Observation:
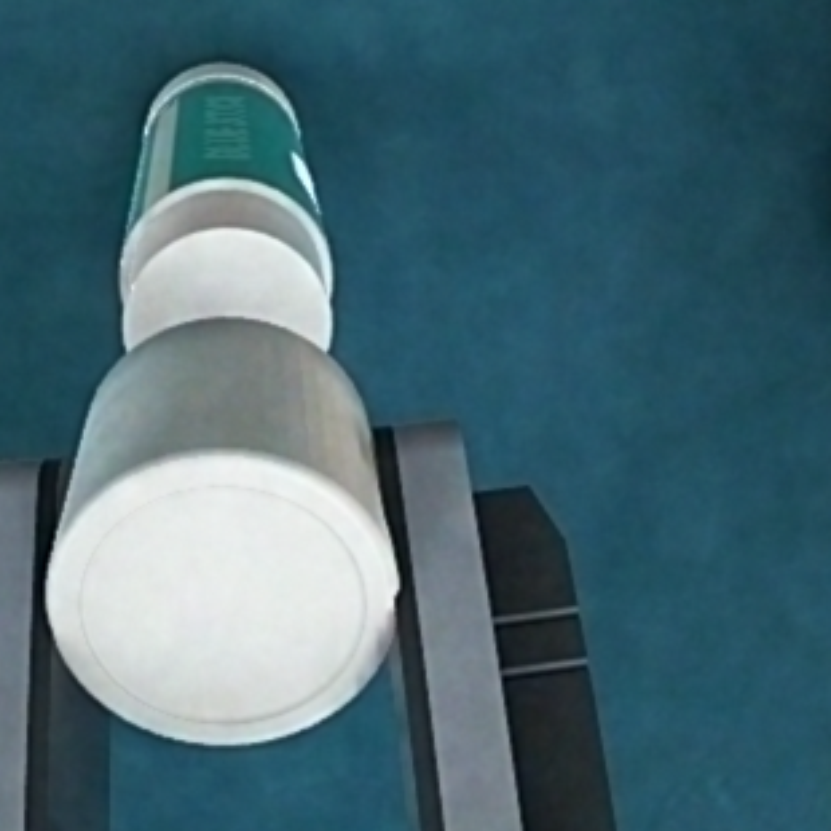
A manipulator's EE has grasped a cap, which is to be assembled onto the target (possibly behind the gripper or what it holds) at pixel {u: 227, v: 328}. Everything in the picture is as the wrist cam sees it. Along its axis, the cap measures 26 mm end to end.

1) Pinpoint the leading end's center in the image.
(227, 449)

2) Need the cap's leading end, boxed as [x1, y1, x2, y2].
[84, 316, 369, 571]

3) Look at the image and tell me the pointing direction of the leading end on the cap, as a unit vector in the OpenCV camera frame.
[0.02, -0.32, 0.95]

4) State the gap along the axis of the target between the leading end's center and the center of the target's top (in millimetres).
24.8 mm

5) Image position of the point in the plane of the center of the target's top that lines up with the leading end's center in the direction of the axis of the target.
(225, 341)

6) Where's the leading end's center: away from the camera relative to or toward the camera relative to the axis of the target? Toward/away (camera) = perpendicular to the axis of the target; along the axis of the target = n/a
Away

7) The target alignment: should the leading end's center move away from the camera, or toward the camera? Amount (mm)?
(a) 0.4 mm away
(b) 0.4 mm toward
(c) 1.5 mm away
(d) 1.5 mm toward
d

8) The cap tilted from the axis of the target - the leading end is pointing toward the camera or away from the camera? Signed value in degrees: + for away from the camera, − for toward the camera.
1
